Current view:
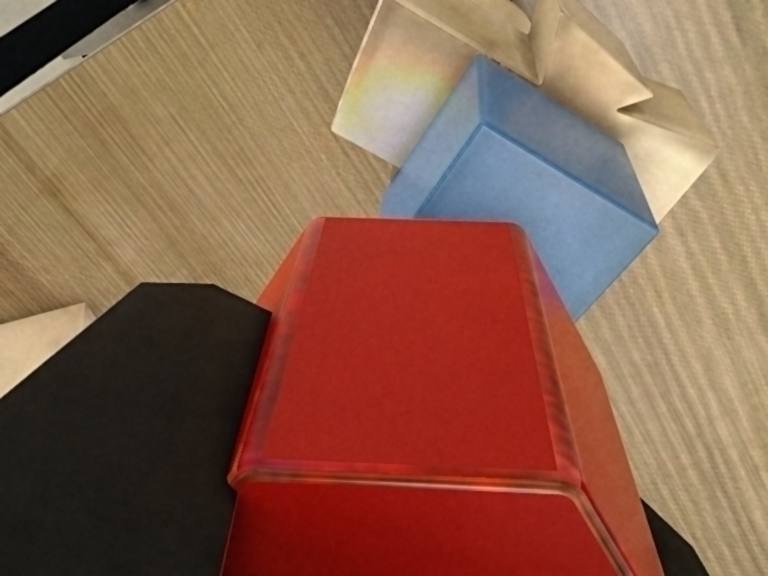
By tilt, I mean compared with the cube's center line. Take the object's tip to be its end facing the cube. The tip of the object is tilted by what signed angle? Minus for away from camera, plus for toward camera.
-4°

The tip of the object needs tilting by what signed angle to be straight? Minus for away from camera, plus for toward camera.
+4°

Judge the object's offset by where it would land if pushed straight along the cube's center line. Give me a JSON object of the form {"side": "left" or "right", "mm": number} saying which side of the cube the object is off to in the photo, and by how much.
{"side": "left", "mm": 12.7}

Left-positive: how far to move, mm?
-12.7 mm

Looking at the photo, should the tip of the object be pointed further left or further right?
It should be pointed further right.

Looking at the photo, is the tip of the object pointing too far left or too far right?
It's pointing too far left.
